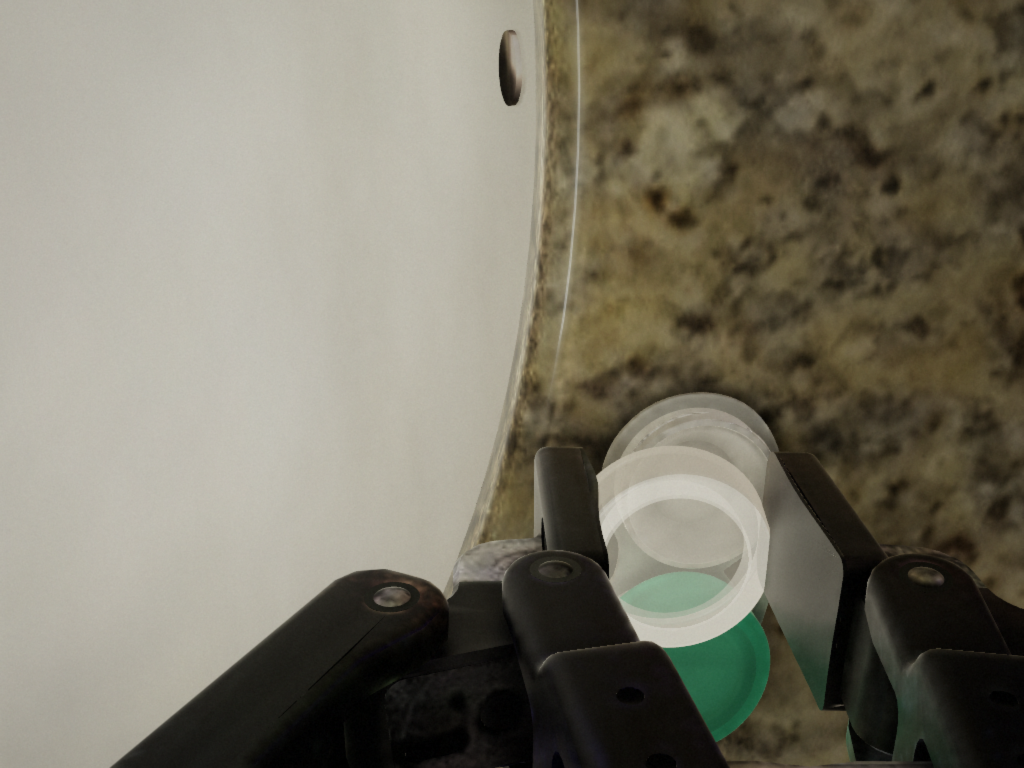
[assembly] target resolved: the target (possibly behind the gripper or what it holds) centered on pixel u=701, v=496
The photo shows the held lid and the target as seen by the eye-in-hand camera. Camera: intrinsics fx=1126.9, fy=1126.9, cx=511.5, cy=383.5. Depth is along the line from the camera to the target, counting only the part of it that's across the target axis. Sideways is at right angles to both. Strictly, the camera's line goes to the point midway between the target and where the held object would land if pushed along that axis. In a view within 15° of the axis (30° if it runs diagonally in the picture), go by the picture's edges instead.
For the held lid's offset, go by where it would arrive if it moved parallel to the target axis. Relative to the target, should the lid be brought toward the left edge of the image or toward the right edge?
It should be brought toward the right edge.
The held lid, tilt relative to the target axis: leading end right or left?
Right
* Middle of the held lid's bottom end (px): (666, 537)
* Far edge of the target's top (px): (738, 557)
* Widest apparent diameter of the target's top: 163 px
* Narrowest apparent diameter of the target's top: 144 px
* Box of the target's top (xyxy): [621, 419, 779, 569]
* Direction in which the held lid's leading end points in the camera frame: [-0.03, -0.34, 0.94]
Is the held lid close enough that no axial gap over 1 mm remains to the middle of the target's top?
No
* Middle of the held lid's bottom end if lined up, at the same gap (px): (716, 518)
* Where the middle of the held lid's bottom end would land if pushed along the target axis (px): (653, 514)
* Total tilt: 5°
